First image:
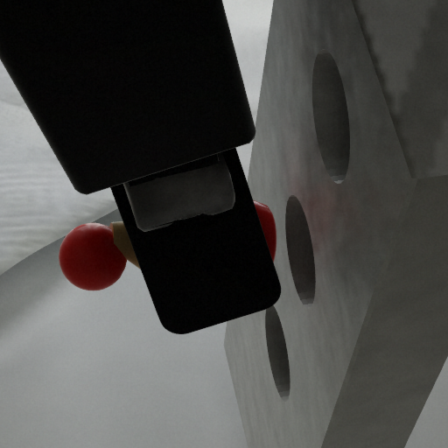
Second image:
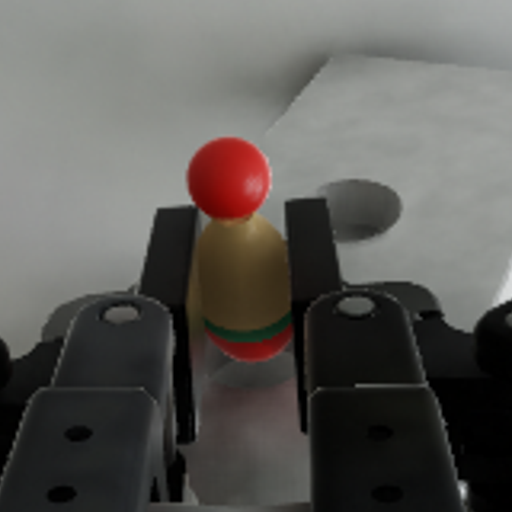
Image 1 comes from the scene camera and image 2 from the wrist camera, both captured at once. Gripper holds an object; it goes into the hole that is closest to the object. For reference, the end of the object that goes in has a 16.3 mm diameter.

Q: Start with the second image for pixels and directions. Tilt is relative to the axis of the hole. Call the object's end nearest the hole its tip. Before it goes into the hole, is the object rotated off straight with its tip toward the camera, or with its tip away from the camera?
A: It's rotated with its tip away from the camera.
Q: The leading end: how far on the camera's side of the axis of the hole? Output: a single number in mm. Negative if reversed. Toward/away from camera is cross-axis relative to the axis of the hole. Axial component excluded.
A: 3
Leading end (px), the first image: (268, 239)
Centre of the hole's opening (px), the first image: (299, 251)
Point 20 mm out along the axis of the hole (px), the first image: (192, 267)
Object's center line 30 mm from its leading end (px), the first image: (105, 240)
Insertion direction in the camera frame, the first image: [0.98, -0.15, 0.11]
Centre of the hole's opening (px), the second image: (256, 344)
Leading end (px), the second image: (254, 333)
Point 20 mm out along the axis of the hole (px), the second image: (241, 253)
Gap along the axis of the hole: 6 mm
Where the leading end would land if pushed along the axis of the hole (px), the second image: (258, 358)
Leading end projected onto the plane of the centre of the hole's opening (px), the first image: (299, 235)
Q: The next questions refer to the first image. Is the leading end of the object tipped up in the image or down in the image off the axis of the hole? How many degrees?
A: Down, 8°
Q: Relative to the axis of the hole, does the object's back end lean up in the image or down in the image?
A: Up
